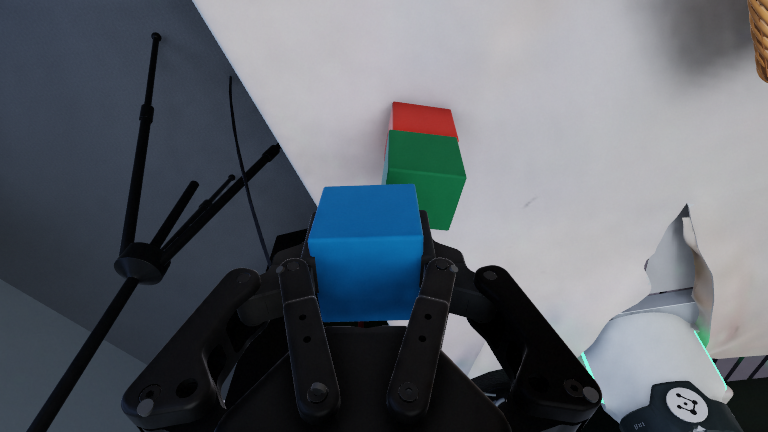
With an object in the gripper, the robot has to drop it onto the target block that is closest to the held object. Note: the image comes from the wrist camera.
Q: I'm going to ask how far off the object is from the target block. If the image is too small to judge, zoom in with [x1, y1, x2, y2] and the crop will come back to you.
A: [230, 30, 540, 340]
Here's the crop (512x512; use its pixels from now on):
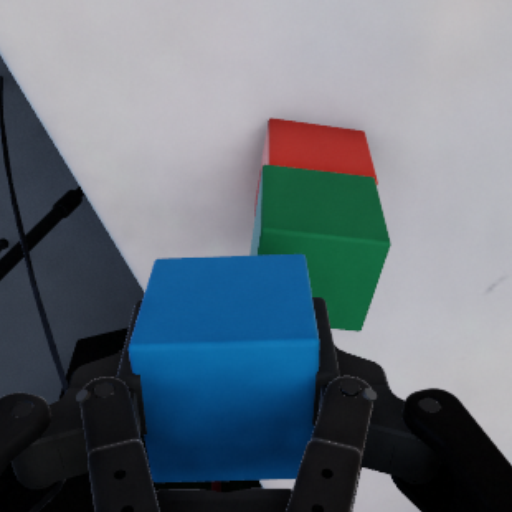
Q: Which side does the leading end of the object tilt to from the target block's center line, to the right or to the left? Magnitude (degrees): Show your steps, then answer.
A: Leading end at (233, 319)
30 mm back along its center line: (231, 374)
If it were straight, that would be at (230, 388)
The difference has a component of 1.8 px to the right
At about 3.29 px/mm, that's 1.8 / 3.29 = 0.5 mm
Its back end leans asin(0.5 / 30) = 1° that way, so its leading end points to the left
Answer: left, 1°
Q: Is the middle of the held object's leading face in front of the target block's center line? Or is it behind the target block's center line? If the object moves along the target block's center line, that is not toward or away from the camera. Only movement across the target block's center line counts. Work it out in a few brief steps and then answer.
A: Leading end at (233, 319), target block at (315, 285)
Gap along the axis ≈ 35.6 mm
Pushed straight on, it lands at (237, 255)
Its miss has a component of 32.3 px toward the viewer
Scale that way ≈ 1.96 px/mm
Offset = 32.3 / 1.96 = 16.5 mm
Answer: in front
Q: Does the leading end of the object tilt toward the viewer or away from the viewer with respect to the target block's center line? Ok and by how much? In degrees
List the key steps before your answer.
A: If it were straight, the object would be seen about 44° from end-on
It's seen about 33° from end-on
Its back end leans 44 - 33 = 11° toward the viewer, so its leading end points away from the viewer
Answer: away, 11°
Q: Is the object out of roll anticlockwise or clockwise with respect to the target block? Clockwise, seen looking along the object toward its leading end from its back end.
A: anticlockwise
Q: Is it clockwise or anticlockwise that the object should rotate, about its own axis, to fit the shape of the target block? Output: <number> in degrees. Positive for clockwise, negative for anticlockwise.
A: 9
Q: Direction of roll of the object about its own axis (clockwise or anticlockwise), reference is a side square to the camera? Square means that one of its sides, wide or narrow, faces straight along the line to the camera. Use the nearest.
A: anticlockwise
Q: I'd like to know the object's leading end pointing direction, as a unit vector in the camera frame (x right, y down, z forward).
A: [0.00, -0.53, 0.85]
